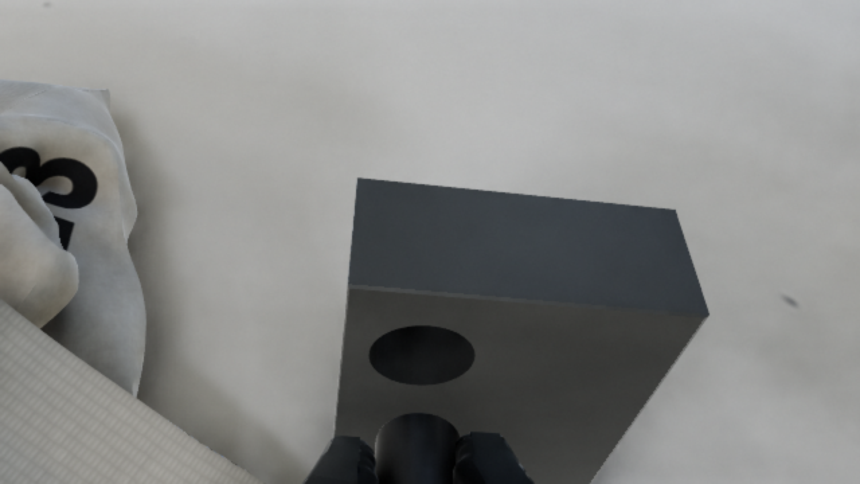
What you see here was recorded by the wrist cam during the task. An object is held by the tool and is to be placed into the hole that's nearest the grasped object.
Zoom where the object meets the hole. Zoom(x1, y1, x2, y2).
zoom(290, 234, 540, 484)
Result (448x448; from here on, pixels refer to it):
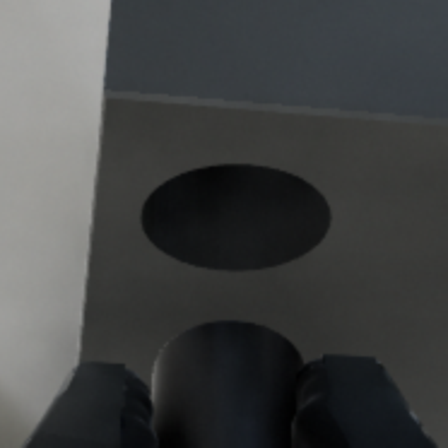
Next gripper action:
Tilt the object's tail end 15° away from the viewer, pivoting on its leading end. Shift the object 3 mm toward the viewer. Then guide it straight in.
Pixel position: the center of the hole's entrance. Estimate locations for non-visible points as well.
(236, 220)
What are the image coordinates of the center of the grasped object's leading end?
(229, 373)
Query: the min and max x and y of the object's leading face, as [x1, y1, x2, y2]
[153, 318, 305, 425]
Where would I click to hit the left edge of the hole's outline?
(140, 220)
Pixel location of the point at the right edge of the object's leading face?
(306, 373)
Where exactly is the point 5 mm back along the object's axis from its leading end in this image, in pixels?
(229, 415)
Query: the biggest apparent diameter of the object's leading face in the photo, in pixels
153 px
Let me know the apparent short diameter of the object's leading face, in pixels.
107 px
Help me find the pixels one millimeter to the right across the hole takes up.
9.9
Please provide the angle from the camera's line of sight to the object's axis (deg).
47°
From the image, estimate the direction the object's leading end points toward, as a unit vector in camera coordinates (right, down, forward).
[0.00, -0.53, 0.85]
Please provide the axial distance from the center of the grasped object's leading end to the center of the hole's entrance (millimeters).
15 mm
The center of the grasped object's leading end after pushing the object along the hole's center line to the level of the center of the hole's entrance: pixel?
(230, 234)
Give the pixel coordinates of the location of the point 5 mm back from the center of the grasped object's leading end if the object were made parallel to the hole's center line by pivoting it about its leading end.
(229, 423)
